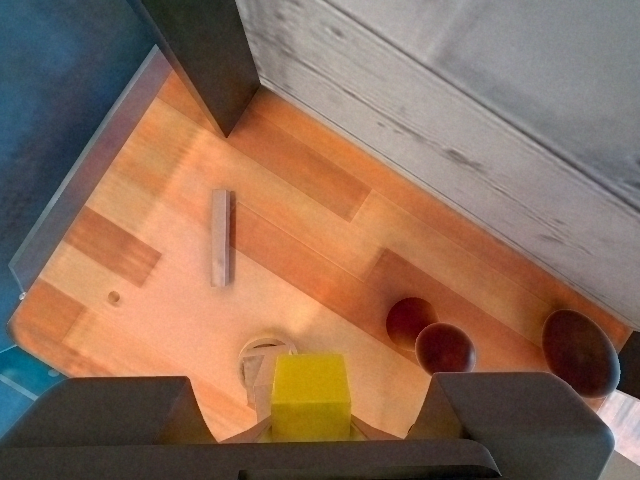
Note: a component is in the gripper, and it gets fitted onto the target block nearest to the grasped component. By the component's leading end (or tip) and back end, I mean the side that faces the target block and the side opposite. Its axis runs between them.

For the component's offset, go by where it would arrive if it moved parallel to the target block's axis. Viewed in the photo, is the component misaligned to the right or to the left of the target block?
Right
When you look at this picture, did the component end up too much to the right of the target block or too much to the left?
right
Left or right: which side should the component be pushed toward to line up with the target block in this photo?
left
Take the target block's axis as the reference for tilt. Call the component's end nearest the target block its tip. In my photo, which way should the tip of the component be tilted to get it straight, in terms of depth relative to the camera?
Away from the camera
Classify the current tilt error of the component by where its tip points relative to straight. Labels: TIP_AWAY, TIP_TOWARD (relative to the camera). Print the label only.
TIP_TOWARD
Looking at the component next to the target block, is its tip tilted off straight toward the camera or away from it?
Its tip is tilted off toward the camera.
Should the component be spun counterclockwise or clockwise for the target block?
Counterclockwise
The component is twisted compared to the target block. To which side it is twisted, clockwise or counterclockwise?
Clockwise
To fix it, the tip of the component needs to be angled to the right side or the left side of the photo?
It needs to be angled to the right side.
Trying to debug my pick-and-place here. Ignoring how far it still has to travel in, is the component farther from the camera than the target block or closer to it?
Closer
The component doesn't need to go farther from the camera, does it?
Yes, it does.
